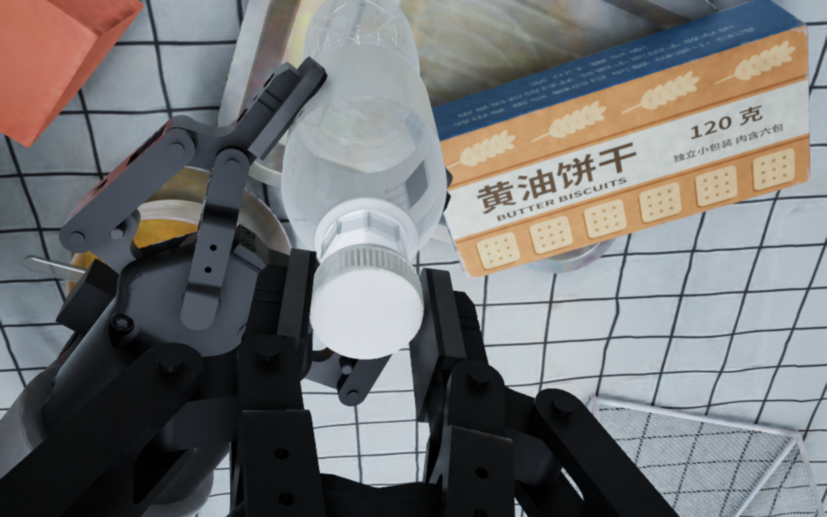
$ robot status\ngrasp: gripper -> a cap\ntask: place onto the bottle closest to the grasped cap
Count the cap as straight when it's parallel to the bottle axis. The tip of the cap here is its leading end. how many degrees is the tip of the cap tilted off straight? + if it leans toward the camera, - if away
-3.5°
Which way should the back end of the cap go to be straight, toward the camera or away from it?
Away from the camera, by 3.5°.
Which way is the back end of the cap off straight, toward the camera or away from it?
Toward the camera, by 3.5°.
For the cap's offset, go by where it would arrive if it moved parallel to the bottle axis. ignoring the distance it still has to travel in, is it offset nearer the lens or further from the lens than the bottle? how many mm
further from the lens, 1.5 mm
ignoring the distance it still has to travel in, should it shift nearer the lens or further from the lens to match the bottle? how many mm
nearer the lens, 1.5 mm
